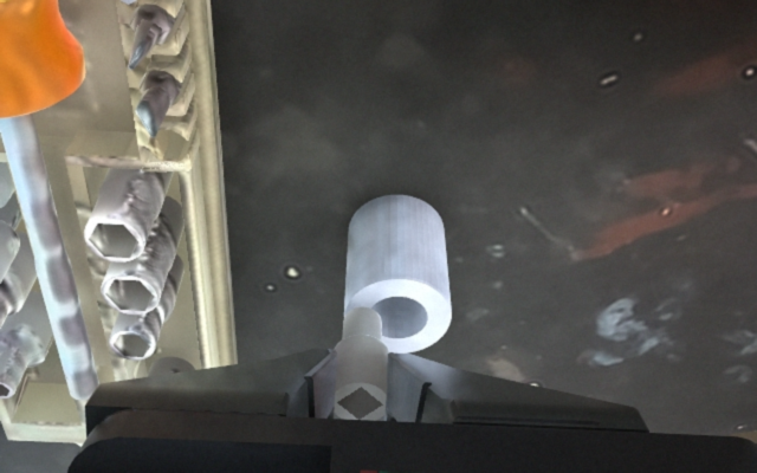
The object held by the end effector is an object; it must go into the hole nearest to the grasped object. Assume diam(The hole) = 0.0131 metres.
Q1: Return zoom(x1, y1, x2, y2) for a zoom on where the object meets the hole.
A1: zoom(230, 223, 480, 473)
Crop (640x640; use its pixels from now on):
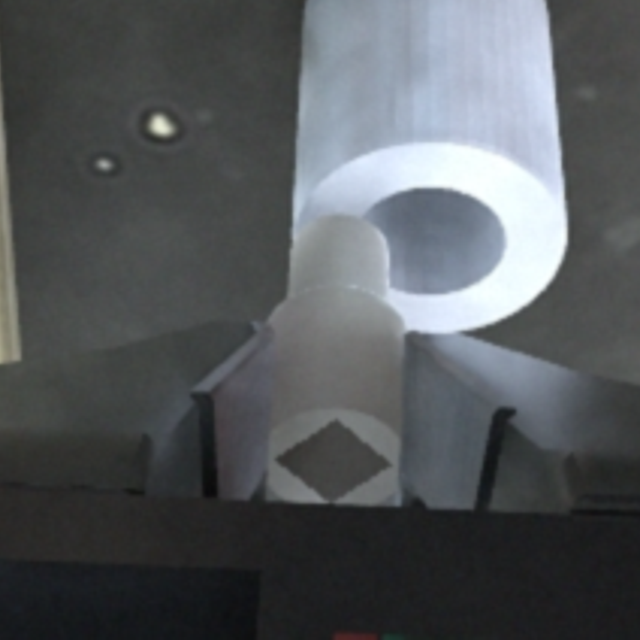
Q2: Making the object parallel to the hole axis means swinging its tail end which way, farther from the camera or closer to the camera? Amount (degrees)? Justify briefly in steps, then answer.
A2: If it were straight, the object would be seen about 46° from end-on
It's seen about 40° from end-on
Its tail end leans 46 - 40 = 6° closer to the camera, so its leading end points farther from the camera
Answer: 6 deg farther
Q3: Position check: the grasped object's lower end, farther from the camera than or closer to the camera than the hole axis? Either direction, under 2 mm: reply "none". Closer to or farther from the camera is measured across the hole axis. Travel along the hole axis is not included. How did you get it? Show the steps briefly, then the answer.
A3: Leading end at (340, 249), hole at (429, 242)
Gap along the axis ≈ 0.4 mm
Pushed straight in, it lands at (340, 245)
Its miss has a component of 3.3 px farther from the camera
Scale that way ≈ 8.19 px/mm
Offset = 3.3 / 8.19 = 0.4 mm
Answer: none
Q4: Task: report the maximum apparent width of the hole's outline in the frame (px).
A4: 153
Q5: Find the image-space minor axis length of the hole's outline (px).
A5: 108
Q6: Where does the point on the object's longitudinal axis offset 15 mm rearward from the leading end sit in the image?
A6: (336, 370)
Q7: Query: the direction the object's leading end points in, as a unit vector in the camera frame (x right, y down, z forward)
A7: [0.00, -0.56, 0.83]
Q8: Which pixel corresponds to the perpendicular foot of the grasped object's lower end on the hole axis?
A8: (429, 246)
